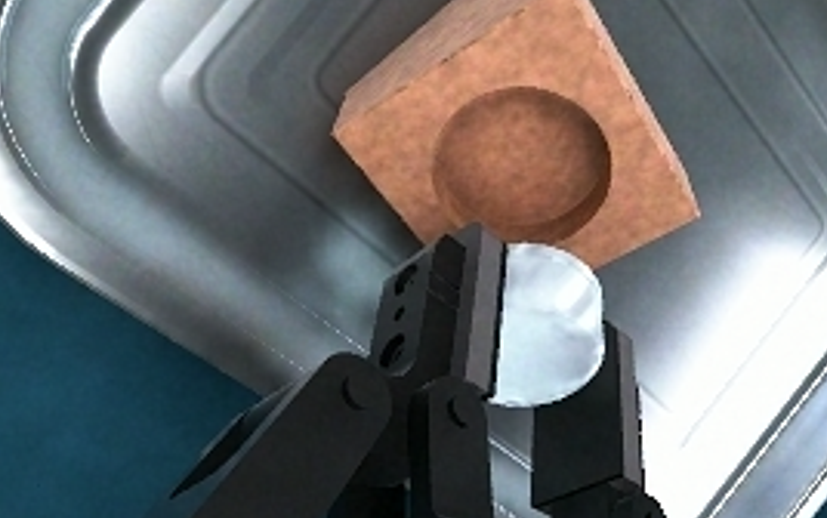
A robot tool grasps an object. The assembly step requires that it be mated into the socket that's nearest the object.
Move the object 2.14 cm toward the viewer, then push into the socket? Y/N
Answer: No. Tilt the object's back end 9° toward the viewer, pivoting on its leading end. Then make that move, and guide it straight in.
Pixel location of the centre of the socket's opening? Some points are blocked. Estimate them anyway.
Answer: (520, 173)
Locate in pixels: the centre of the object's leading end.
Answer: (522, 299)
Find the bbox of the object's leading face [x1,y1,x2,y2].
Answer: [444, 241, 600, 350]
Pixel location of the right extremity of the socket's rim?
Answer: (612, 171)
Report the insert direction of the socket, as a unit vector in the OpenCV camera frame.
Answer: [0.02, -0.63, 0.77]
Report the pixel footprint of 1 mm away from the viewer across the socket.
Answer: 4.4
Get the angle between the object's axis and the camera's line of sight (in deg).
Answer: 46°
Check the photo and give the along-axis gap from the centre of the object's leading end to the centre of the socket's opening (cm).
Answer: 1.39 cm
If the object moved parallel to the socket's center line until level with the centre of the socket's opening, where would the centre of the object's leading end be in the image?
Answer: (521, 261)
